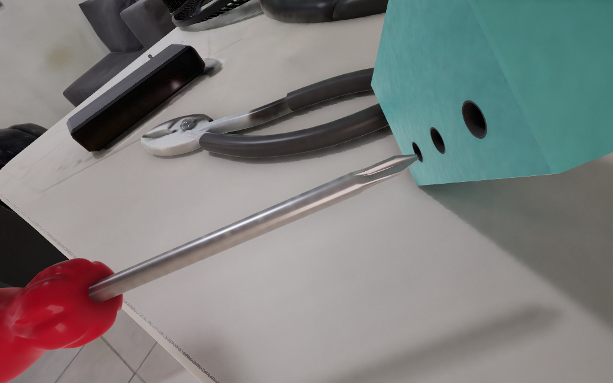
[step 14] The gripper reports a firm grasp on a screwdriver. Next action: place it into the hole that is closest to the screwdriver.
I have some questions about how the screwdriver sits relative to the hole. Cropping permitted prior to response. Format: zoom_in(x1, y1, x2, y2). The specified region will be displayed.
zoom_in(230, 0, 490, 260)
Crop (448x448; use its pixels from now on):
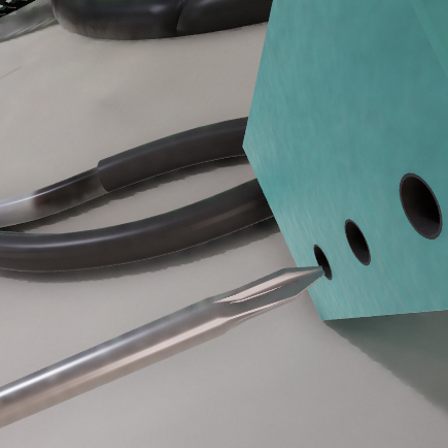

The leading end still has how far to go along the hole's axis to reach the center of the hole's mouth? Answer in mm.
8.0 mm

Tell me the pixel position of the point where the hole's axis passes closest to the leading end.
[306, 264]

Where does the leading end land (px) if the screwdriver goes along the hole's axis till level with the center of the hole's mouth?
[378, 246]

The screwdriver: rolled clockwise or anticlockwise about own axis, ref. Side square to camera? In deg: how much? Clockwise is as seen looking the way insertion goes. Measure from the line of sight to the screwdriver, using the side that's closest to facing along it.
10° anticlockwise

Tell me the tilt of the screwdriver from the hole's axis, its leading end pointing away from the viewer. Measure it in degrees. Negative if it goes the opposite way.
+1

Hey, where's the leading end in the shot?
[322, 270]

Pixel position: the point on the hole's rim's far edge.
[350, 245]

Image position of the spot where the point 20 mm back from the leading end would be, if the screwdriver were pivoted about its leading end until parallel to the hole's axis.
[190, 328]

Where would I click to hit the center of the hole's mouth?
[357, 242]

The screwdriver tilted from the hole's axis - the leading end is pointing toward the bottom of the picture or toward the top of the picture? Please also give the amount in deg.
1° down

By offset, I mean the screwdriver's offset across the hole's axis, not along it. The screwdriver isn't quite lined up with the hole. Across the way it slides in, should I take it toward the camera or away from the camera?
away

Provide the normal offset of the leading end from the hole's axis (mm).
7.3
